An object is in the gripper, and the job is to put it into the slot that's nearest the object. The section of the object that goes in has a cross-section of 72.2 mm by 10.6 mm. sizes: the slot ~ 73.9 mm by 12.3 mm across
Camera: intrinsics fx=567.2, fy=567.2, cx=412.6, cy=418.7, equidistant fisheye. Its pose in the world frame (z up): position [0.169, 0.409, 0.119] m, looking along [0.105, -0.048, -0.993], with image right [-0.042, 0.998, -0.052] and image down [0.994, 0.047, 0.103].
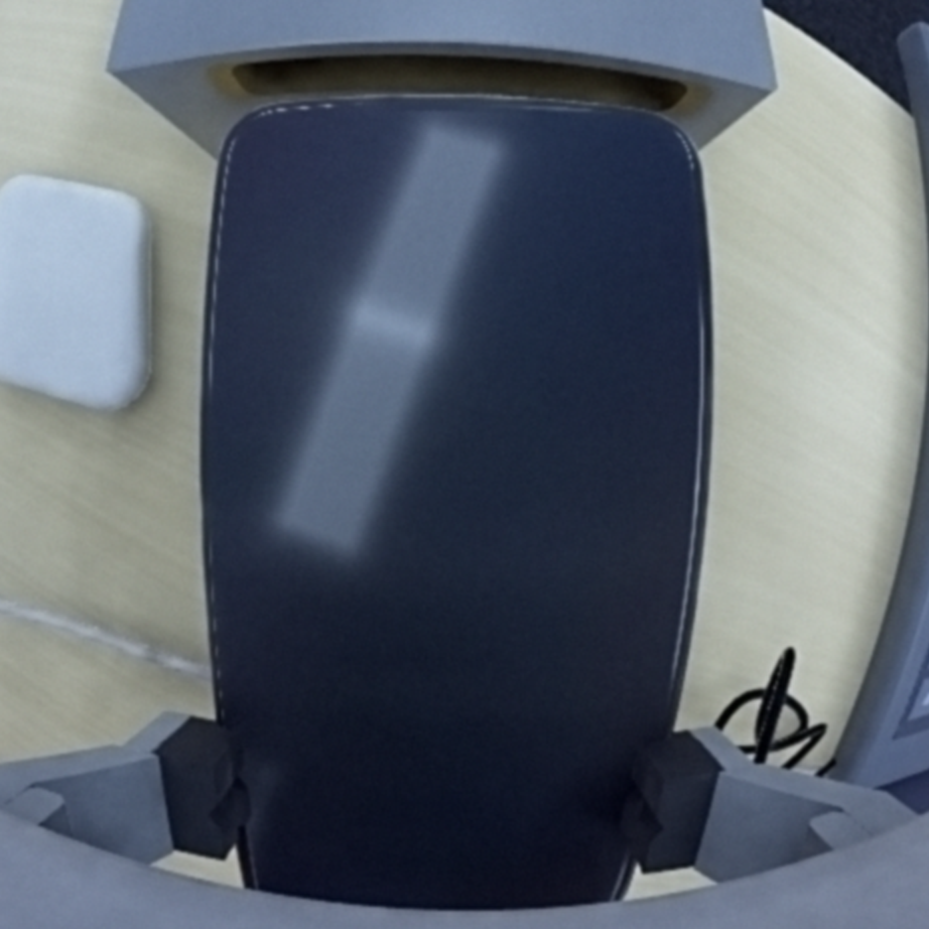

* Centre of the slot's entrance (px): (460, 74)
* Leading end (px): (460, 105)
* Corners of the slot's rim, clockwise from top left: (224, 65), (694, 84), (667, 113), (249, 96)
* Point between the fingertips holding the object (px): (438, 774)
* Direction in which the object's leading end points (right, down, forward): [0.02, -1.00, -0.02]
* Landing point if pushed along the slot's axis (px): (461, 63)
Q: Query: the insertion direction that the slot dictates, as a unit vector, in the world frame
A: [-1.00, 0.00, 0.00]
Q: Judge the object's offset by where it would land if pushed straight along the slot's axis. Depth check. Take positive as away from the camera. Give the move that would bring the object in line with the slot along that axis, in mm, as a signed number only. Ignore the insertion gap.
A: +3.6
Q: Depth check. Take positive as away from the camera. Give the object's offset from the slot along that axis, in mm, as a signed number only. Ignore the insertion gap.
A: -3.6
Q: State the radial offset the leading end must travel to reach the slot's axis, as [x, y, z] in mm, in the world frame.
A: [0.0, -0.1, -3.6]
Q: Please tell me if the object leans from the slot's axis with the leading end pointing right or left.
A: Left
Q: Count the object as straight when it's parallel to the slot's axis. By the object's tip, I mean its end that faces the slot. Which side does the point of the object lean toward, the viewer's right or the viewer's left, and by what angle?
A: The viewer's left, 2°
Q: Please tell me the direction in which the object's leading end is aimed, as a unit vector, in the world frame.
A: [-1.00, -0.03, -0.08]
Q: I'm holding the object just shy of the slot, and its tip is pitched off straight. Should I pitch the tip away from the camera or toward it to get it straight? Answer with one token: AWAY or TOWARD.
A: TOWARD
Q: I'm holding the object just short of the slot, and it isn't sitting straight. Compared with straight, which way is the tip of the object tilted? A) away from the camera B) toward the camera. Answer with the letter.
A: A
